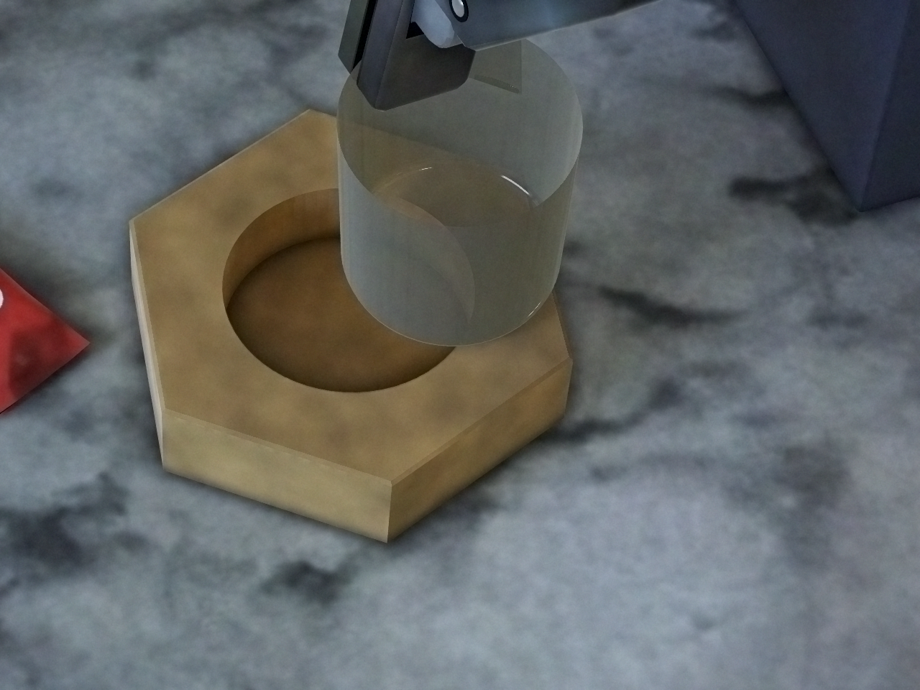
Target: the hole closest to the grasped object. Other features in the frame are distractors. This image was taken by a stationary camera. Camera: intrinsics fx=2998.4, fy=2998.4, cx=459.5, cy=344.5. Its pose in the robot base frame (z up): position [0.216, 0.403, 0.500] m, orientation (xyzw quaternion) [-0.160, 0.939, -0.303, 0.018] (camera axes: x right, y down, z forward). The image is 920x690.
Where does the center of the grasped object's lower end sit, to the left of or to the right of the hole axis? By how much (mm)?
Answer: Right, 20 mm

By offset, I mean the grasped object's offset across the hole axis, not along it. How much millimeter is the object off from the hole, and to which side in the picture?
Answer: 20 mm to the right

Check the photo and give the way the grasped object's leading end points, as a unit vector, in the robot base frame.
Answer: [0.01, -0.10, -0.99]

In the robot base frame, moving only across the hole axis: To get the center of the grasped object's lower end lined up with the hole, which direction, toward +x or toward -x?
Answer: +x

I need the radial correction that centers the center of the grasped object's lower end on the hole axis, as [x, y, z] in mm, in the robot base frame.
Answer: [16.8, 12.8, 0.0]

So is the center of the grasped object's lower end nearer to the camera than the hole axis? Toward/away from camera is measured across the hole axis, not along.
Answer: No

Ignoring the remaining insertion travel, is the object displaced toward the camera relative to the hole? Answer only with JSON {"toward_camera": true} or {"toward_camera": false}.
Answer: {"toward_camera": false}

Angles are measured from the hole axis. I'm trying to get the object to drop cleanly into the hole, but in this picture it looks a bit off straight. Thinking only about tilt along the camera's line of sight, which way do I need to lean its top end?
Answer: Away from the camera

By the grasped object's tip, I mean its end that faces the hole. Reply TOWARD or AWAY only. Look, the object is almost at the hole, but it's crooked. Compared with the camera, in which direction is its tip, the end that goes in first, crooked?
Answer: AWAY

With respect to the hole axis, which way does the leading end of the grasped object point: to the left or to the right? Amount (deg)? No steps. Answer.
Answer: Right, 1°

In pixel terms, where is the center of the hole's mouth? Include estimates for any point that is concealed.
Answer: (348, 287)

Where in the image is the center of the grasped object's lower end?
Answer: (450, 255)

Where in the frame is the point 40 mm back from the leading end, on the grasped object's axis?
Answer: (458, 144)

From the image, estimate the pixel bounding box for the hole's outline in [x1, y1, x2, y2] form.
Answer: [223, 188, 474, 391]

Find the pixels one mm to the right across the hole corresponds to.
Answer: 5.1

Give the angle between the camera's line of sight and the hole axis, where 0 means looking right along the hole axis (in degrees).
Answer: 36°

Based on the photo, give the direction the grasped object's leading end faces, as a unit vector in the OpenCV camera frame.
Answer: [-0.04, 0.49, 0.87]

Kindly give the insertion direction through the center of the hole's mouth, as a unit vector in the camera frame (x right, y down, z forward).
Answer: [-0.06, 0.57, 0.82]

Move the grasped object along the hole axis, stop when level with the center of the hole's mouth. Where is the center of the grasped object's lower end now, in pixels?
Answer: (449, 263)

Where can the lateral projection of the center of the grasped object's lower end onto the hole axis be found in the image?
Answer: (349, 279)

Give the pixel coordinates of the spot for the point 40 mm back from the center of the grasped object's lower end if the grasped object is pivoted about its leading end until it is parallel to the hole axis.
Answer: (463, 127)
